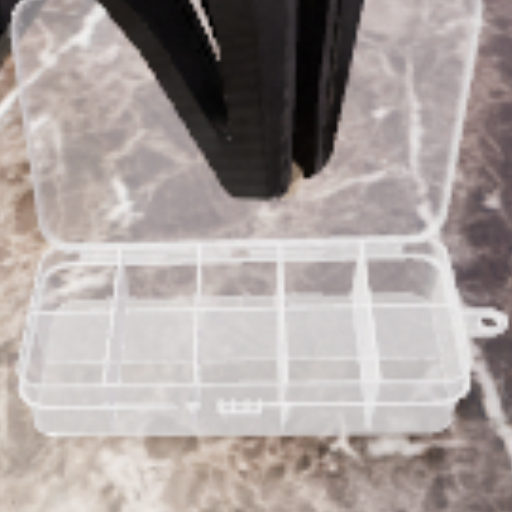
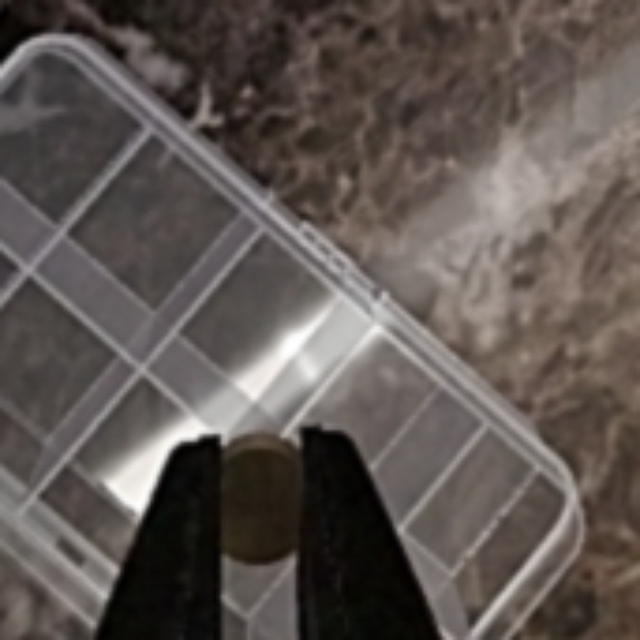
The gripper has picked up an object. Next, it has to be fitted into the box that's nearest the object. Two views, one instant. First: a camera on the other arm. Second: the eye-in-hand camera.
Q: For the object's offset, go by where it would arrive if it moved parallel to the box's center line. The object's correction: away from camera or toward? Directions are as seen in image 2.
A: Away from the camera.

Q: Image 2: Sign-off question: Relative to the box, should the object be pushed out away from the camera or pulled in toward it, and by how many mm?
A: Out away from the camera, 9.8 mm

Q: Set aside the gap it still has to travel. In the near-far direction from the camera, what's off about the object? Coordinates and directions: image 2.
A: It's too near the camera.
